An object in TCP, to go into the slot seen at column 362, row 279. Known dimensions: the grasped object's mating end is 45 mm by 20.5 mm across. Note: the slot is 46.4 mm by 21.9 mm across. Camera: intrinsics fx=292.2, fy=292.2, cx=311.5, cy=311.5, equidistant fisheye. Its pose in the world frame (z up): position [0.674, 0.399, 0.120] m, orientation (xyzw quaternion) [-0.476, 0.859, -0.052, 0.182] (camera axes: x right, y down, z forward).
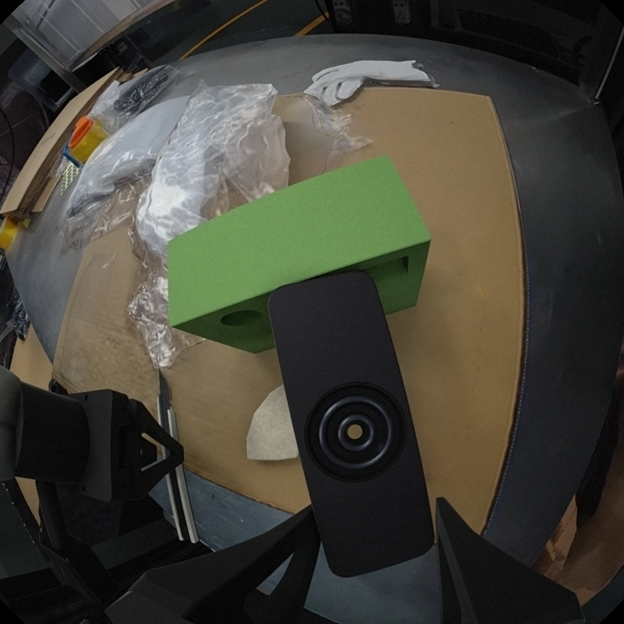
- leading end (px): (317, 285)
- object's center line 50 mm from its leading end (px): (346, 400)
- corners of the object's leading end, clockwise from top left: (272, 284), (362, 267), (355, 285), (277, 301)
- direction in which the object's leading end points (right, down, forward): [-0.22, -0.93, 0.29]
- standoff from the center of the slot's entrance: 2 mm
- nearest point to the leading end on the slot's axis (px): (363, 283)
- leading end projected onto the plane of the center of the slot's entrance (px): (316, 281)
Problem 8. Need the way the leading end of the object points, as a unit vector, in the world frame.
[0.95, -0.30, 0.03]
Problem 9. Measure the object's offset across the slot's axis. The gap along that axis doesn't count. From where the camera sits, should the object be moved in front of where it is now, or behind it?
behind
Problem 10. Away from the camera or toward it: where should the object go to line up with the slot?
Away from it
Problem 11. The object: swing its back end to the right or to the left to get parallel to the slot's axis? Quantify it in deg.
right, 1°
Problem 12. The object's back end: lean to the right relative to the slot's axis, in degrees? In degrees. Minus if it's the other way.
-1
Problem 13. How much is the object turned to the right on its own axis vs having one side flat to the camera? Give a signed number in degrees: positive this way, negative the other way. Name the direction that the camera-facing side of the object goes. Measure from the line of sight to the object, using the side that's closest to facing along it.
7
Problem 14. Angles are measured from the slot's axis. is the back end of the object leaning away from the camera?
yes
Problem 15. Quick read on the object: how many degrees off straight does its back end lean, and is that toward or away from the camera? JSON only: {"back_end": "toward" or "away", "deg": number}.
{"back_end": "away", "deg": 2}
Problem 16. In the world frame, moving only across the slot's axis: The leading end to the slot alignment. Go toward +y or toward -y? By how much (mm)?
-y, 18 mm
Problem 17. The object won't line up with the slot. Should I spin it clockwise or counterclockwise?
Spin it 16° counterclockwise.
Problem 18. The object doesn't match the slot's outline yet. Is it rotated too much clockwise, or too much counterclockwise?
It's rotated too much clockwise.
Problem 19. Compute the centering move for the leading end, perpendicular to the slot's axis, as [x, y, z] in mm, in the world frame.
[-5.5, -18.4, -13.9]
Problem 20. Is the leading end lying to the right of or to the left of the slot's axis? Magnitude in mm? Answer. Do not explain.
left, 20 mm
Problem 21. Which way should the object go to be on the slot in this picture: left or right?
right
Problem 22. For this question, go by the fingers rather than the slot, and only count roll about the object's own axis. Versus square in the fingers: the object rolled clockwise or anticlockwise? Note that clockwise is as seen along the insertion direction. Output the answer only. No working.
clockwise
